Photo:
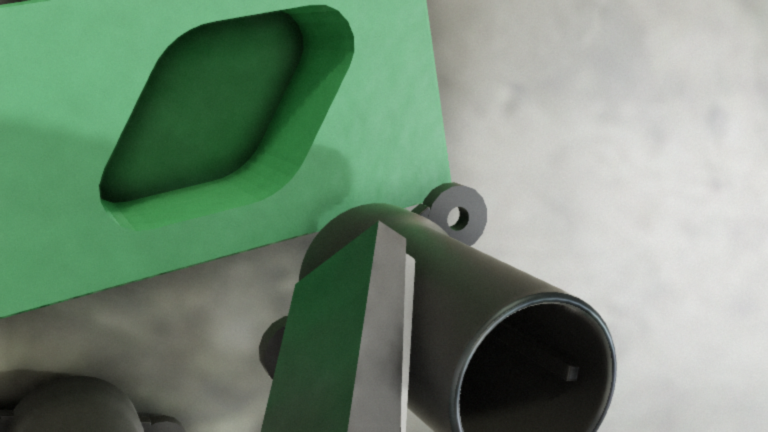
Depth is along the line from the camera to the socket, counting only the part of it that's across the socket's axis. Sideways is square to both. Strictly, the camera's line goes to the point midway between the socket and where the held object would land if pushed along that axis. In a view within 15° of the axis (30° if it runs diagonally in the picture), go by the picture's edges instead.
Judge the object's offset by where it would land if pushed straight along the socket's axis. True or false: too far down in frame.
True
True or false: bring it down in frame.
False
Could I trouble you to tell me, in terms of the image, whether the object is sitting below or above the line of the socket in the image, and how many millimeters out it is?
Below, 12.8 mm
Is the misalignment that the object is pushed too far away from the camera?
Yes
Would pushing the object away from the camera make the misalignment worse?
Yes
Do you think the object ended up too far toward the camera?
No
